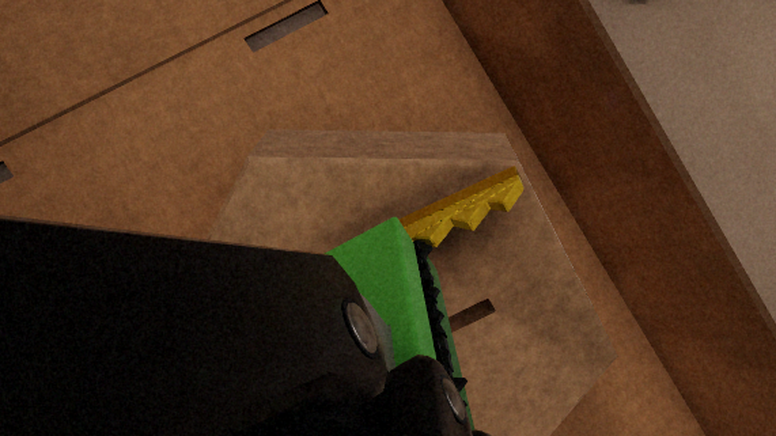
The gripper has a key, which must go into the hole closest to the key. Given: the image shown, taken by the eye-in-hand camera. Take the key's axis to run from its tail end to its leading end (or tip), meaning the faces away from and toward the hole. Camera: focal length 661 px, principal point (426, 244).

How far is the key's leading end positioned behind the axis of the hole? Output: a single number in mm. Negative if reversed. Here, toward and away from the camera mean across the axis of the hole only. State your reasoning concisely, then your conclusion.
Leading end at (393, 228), hole at (384, 356)
Gap along the axis ≈ 4.4 mm
Pushed straight in, it lands at (394, 219)
Its miss has a component of 137.1 px toward the viewer
Scale that way ≈ 4.39 px/mm
Offset = 137.1 / 4.39 = 31.2 mm
=> -31.2

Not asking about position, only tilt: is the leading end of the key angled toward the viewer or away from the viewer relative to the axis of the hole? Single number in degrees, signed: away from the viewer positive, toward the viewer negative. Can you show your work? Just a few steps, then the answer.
If it were straight, the key would be seen about 23° from end-on
It's seen about 33° from end-on
Its tail end leans 33 - 23 = 10° away from the viewer, so its leading end points toward the viewer
=> -10

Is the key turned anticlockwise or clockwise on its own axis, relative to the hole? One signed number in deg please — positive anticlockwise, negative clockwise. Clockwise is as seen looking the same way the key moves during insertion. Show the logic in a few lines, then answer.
Across its leading end, its midline runs from (281, 279) to (518, 171)
Matched to the hole, that would run from (282, 281) to (517, 169)
So it's rolled about 1° clockwise
=> -1

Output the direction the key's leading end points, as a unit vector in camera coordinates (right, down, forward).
[-0.02, -0.57, 0.82]

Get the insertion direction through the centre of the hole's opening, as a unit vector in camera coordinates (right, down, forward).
[-0.02, -0.42, 0.91]

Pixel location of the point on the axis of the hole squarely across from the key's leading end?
(383, 368)

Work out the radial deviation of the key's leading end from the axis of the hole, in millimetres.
31.2 mm
